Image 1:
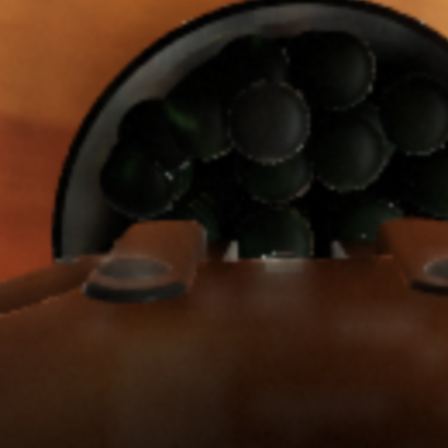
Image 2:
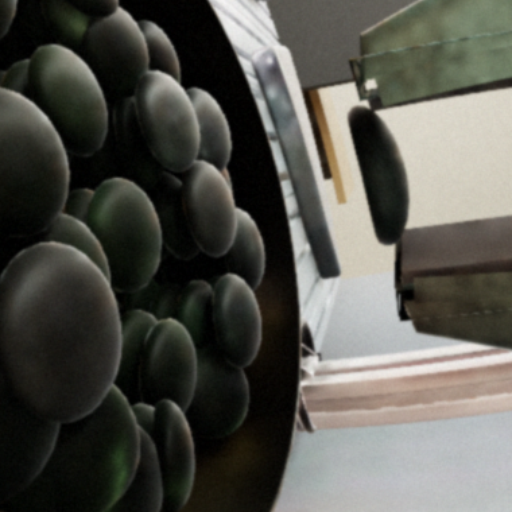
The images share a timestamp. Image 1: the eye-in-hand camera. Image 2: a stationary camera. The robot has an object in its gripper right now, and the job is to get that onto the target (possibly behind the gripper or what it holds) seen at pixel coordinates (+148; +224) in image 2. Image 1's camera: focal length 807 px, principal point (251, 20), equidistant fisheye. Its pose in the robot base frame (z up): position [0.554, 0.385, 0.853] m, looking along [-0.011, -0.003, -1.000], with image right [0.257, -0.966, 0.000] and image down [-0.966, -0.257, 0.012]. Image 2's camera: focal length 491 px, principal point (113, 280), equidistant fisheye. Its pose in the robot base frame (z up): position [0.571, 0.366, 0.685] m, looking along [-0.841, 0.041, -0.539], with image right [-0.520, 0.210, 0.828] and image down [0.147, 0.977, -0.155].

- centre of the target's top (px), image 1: (277, 253)
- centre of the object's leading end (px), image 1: (283, 295)
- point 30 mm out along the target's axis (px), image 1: (282, 290)
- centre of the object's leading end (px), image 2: (363, 177)
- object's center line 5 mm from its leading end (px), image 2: (394, 170)
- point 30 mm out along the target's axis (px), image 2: (314, 186)
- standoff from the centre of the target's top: 0.0379 m
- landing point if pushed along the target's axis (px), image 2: (144, 227)
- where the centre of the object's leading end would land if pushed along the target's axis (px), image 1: (277, 247)
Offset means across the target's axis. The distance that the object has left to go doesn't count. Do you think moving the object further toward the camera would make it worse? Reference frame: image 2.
Yes
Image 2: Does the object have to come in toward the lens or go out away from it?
out
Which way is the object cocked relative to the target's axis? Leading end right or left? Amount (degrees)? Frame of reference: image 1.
left, 1°
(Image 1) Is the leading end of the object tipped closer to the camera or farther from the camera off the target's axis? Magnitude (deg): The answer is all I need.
0°
